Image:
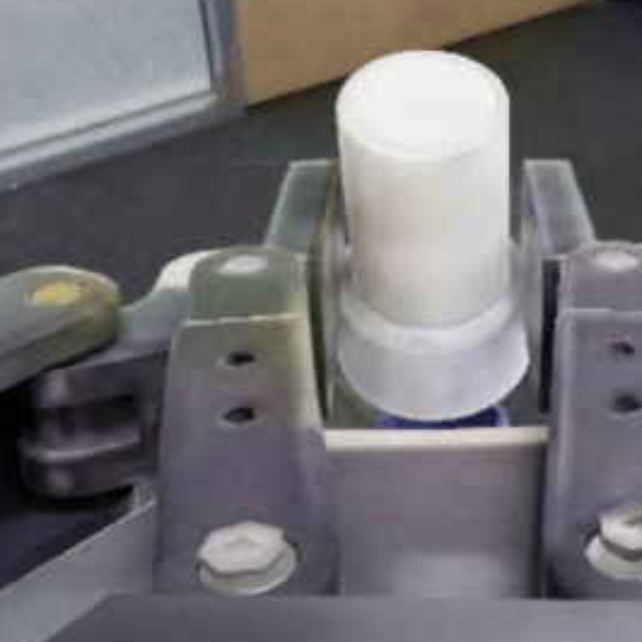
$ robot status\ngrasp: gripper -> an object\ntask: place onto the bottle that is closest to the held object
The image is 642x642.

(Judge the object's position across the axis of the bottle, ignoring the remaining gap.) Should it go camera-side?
No.
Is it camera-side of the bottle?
Yes.
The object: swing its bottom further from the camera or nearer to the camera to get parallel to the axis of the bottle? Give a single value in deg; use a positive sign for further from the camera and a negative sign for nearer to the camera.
-14
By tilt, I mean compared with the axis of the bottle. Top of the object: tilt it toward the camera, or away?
Away
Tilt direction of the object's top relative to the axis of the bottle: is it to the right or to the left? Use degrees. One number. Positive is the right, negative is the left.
0
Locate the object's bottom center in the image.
[435, 344]
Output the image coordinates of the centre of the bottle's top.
[440, 422]
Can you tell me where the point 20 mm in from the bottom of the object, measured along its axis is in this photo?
[431, 251]
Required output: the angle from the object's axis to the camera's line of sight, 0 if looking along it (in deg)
40°
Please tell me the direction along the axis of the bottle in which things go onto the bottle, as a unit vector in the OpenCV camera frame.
[-0.01, 0.86, 0.51]
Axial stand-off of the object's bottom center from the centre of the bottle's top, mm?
26.7 mm
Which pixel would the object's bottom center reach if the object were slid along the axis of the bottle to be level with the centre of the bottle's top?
[442, 478]
